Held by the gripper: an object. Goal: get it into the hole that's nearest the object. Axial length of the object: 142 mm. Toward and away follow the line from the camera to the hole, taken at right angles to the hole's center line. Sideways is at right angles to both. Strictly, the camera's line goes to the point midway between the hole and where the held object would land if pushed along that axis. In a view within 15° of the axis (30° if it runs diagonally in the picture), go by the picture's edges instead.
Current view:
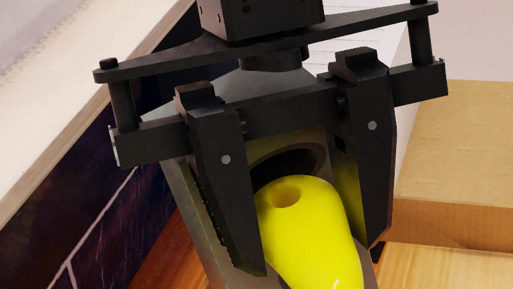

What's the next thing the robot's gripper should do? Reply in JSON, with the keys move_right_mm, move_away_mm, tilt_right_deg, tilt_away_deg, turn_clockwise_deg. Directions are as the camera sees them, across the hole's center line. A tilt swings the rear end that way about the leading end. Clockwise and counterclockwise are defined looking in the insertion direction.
{"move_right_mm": 1.1, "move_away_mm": -1.3, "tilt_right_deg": 11, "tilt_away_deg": -7, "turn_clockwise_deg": 0}
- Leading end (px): (276, 184)
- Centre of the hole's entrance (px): (274, 178)
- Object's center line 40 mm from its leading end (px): (324, 273)
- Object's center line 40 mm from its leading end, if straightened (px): (336, 249)
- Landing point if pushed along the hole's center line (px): (274, 182)
